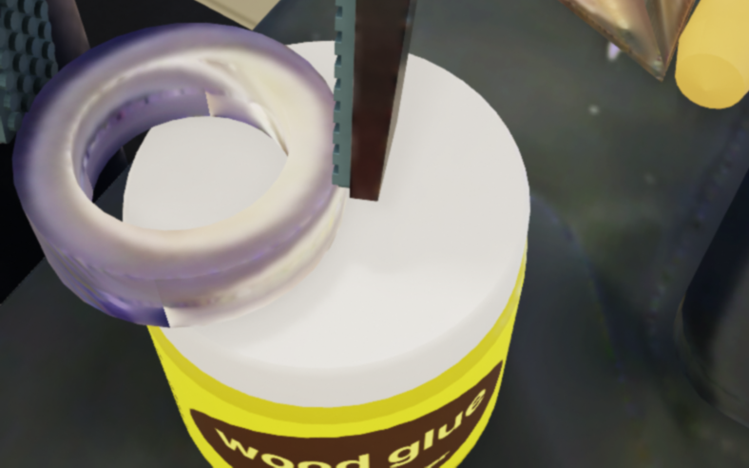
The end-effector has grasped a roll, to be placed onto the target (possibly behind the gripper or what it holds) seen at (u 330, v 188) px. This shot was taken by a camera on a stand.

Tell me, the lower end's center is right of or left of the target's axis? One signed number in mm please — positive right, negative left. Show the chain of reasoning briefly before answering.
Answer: Lower end at [195, 195], target at [330, 188]
Gap along the axis ≈ 2.0 mm
Pushed straight on, it lands at [197, 201]
Its miss has a component of 133.5 px left
Scale that way ≈ 5.52 px/mm
Offset = 133.5 / 5.52 = 24.2 mm
=> -24.2

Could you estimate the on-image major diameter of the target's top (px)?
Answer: 405

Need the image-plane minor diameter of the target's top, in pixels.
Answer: 334

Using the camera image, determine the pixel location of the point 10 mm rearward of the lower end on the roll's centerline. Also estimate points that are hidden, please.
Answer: [188, 163]

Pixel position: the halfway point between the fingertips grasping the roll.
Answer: [192, 135]

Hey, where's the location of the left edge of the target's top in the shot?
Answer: [122, 220]

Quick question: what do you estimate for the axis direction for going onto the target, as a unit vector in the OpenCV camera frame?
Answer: [-0.08, 0.57, 0.82]

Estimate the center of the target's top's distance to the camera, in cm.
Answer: 20.6 cm

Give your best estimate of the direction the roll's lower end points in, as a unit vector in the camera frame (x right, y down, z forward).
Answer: [-0.09, 0.58, 0.81]

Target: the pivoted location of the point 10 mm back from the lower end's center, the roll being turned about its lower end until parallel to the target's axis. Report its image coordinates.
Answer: [187, 163]

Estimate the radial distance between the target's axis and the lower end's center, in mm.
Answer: 24.2
